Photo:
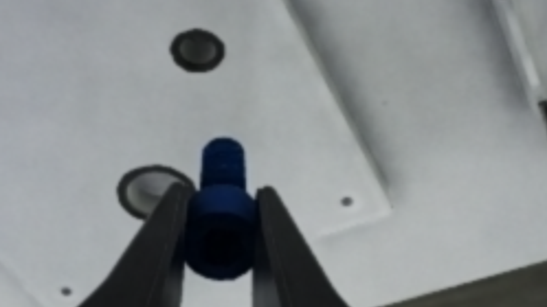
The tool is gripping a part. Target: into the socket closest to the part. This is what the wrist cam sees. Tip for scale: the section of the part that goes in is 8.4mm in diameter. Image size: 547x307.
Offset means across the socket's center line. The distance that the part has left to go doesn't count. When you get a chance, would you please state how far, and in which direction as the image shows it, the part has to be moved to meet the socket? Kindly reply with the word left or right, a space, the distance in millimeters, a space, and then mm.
left 7.4 mm
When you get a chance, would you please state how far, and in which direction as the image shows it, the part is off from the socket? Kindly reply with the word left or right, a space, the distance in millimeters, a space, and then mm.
right 7.4 mm
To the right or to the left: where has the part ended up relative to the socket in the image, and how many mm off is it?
To the right, 7.4 mm
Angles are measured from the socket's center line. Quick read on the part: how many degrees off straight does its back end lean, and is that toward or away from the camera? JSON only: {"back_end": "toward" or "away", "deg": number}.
{"back_end": "toward", "deg": 13}
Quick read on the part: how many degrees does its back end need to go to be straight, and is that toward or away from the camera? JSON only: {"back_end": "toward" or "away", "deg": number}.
{"back_end": "away", "deg": 13}
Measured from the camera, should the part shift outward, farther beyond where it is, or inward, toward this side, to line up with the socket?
Outward
